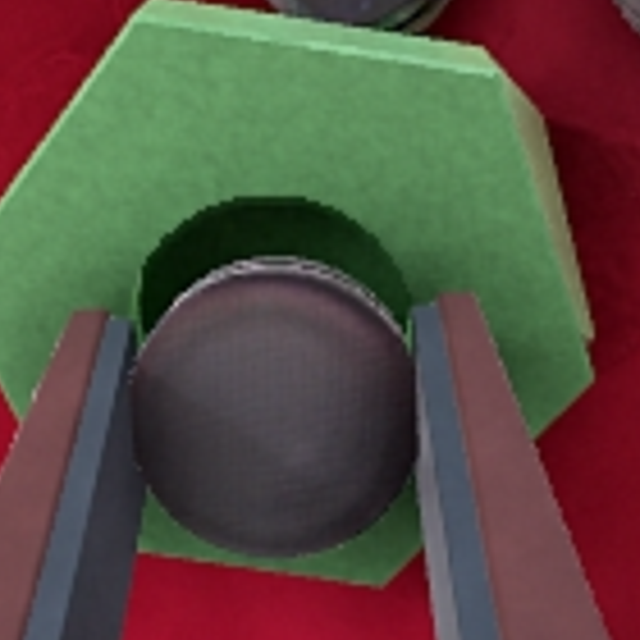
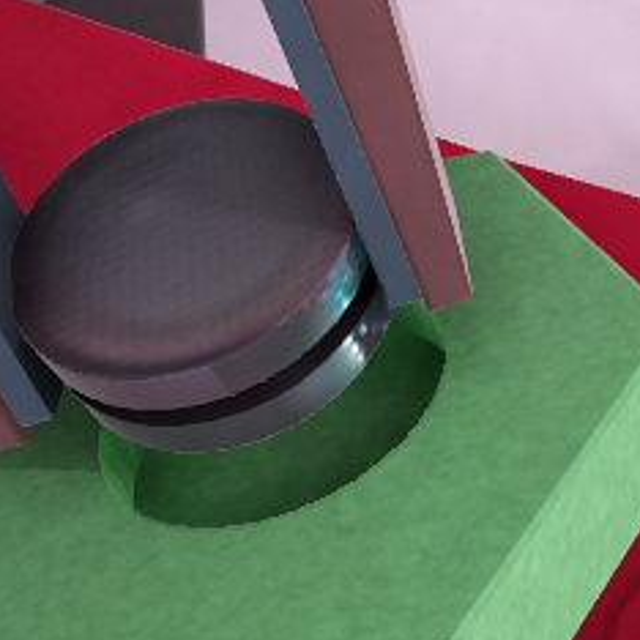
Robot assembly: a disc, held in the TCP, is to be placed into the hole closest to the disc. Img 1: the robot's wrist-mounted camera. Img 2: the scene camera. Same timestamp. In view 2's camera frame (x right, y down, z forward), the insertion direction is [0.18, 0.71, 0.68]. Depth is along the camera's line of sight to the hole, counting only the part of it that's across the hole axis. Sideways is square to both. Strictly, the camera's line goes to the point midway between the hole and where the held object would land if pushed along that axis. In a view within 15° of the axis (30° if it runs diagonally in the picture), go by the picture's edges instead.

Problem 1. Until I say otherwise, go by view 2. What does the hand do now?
Swing the disc's rear end 4.0° right and 12.3° farther from the camera, pivoting on its leading end. Shift the disc 5.1 mm closer to the camera. Then slide it straight in.
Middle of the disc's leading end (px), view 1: [278, 392]
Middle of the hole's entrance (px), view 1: [270, 332]
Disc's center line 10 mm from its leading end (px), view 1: [275, 412]
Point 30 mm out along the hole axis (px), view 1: [257, 449]
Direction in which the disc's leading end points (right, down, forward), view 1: [0.04, -0.21, 0.98]
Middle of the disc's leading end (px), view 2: [235, 310]
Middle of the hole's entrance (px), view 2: [272, 388]
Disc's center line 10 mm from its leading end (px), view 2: [193, 247]
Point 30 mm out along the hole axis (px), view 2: [140, 141]
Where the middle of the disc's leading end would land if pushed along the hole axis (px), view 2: [262, 359]
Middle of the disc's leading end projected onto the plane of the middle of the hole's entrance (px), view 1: [280, 368]
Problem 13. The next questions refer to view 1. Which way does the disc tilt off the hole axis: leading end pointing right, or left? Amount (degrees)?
1.2° right
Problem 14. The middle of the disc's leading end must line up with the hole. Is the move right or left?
Left
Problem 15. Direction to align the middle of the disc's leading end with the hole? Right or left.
Left
